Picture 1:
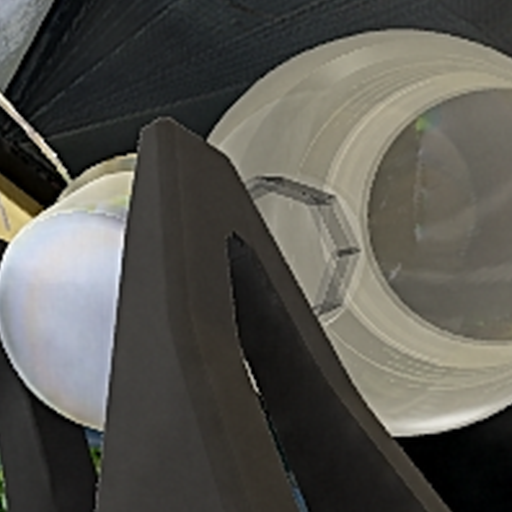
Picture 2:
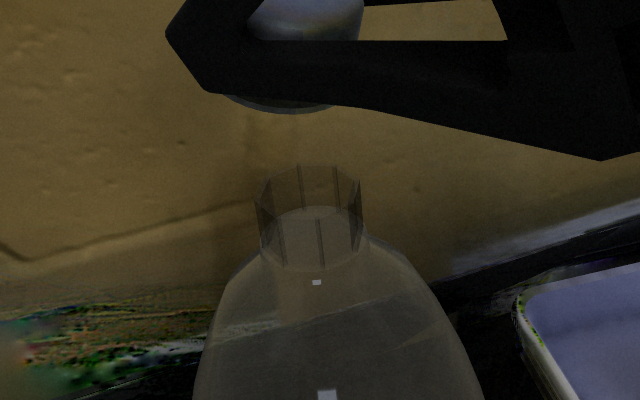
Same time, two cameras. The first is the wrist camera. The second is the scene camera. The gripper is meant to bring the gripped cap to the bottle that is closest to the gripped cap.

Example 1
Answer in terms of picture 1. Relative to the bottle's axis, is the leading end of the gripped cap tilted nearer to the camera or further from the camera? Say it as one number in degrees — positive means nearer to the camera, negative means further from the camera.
4
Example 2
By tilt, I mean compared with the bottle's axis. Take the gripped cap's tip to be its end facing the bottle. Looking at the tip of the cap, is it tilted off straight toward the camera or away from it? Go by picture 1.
Toward
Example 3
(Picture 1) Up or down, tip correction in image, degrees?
Down 16°
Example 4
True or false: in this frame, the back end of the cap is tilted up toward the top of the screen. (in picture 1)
False
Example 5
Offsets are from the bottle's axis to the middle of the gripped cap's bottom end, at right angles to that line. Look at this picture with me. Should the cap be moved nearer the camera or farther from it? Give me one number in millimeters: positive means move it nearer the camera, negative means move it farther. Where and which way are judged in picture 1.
+3.4 mm
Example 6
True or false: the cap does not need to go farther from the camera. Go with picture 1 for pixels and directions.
True
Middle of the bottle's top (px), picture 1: (259, 258)
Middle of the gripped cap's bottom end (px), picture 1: (155, 273)
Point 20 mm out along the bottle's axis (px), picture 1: (215, 266)
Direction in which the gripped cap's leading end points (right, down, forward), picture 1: [0.40, -0.34, 0.85]
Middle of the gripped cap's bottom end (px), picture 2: (281, 65)
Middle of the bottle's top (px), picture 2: (307, 189)
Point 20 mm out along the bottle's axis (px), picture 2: (297, 115)
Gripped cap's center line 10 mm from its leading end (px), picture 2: (285, 24)
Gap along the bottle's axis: 33.6 mm
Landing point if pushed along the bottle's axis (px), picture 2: (299, 197)
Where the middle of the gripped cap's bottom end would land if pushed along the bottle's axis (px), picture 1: (239, 259)
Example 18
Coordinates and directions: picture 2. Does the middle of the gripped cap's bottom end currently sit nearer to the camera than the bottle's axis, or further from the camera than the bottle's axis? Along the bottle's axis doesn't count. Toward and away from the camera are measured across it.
Nearer
